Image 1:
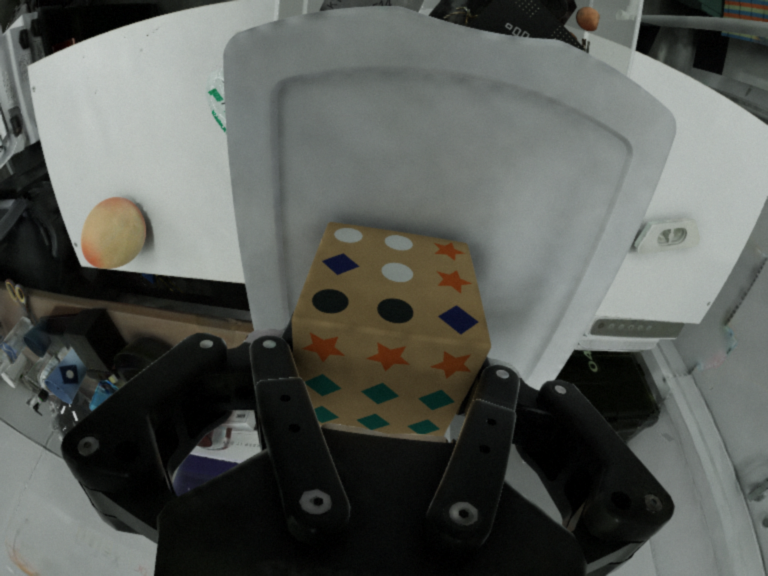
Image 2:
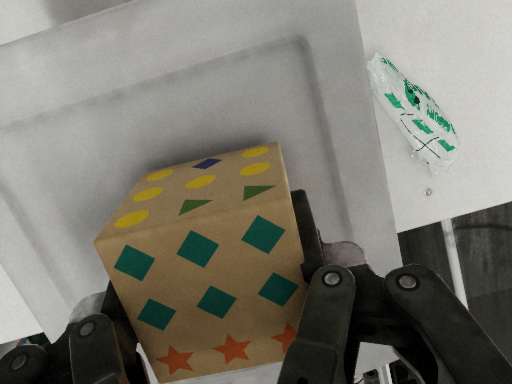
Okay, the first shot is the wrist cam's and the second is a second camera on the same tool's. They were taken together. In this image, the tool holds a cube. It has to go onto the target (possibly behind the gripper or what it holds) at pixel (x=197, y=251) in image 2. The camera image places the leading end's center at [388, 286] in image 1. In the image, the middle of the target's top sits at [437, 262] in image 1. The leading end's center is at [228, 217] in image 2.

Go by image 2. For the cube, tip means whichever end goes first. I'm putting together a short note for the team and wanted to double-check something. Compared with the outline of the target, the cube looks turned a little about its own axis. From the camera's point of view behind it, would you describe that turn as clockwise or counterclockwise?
Clockwise
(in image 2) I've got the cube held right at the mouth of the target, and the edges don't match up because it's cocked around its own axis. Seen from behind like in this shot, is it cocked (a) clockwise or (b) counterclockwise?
a
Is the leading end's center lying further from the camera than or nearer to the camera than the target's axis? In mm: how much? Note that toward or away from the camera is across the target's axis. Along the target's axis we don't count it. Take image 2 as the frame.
Nearer, 21.8 mm
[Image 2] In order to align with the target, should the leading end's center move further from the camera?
Yes
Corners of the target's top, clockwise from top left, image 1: [274, 60], [638, 125], [523, 382], [291, 359]
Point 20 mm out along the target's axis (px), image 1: [440, 290]
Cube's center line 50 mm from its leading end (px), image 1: [381, 375]
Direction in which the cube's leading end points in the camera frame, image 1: [0.06, -0.62, 0.78]
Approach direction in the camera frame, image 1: [0.06, -0.61, 0.79]
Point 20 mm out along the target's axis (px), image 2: [191, 277]
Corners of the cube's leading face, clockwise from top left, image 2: [143, 172], [278, 139], [306, 258], [186, 283]
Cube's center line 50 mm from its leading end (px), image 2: [218, 286]
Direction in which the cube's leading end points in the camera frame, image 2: [0.00, -0.39, 0.92]
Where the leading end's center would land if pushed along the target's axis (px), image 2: [228, 214]
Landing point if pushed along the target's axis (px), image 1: [389, 282]
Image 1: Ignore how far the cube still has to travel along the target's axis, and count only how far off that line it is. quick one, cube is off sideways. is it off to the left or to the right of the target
to the left
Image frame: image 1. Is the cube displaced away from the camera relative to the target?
Yes
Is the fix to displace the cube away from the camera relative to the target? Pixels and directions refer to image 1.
No
